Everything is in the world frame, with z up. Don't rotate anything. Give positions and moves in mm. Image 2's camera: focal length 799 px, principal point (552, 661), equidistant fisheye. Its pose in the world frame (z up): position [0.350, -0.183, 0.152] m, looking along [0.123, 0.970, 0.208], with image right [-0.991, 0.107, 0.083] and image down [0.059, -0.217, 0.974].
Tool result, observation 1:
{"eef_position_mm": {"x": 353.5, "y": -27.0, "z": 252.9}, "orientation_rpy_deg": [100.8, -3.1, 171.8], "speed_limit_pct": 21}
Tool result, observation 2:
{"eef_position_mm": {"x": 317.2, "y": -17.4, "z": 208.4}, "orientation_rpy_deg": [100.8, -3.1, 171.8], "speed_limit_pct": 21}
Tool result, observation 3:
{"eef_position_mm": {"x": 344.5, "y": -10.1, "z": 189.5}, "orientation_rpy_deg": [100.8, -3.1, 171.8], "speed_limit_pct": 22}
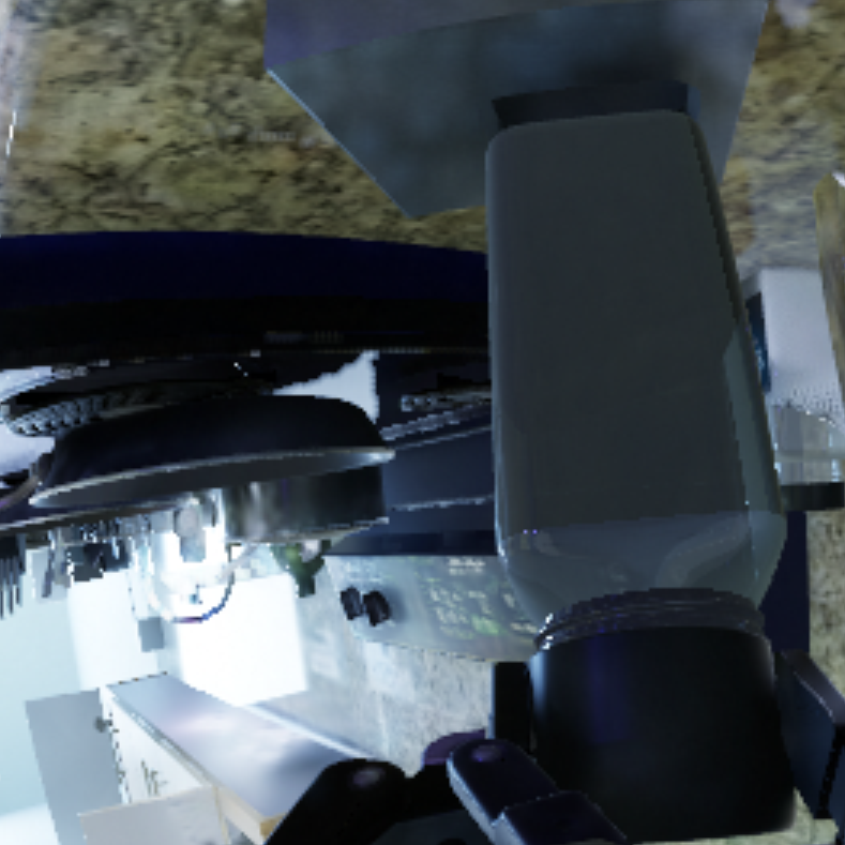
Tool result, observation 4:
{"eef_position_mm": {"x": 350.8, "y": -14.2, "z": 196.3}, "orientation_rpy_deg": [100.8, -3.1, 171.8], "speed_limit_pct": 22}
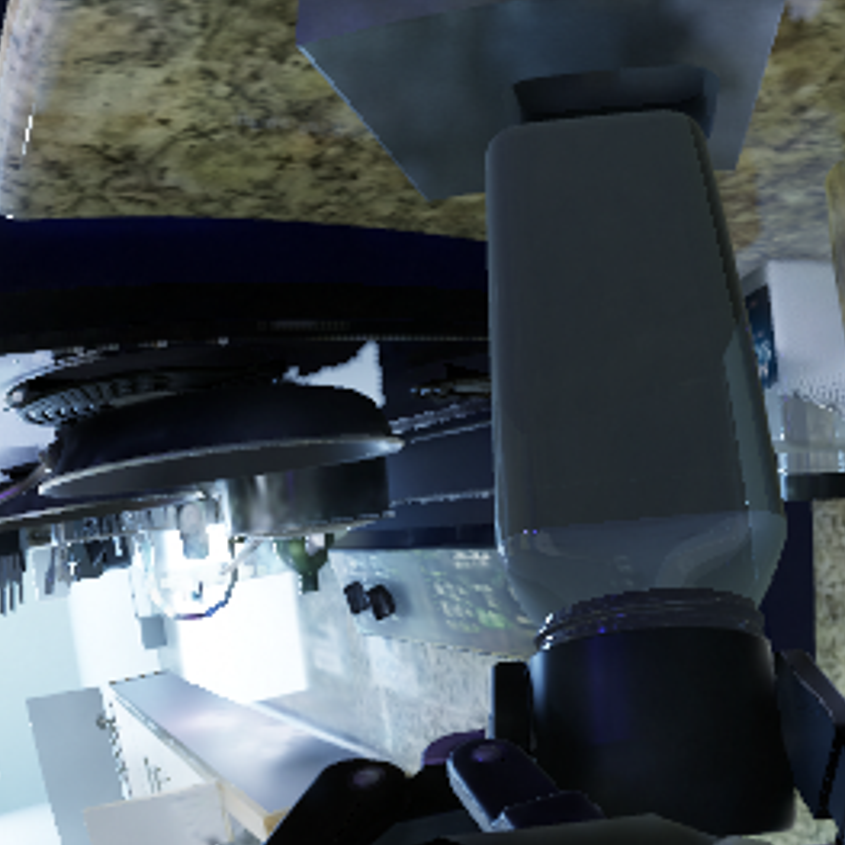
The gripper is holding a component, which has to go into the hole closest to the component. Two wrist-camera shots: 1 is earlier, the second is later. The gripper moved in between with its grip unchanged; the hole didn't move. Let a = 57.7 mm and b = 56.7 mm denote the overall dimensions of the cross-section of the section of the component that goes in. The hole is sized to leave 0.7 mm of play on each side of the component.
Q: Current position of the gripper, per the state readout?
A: {"x": 350.8, "y": -14.2, "z": 196.3}
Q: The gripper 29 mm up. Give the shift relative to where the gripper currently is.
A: {"x": 0.0, "y": 0.0, "z": 29.0}
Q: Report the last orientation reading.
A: [100.8, -3.1, 171.8]
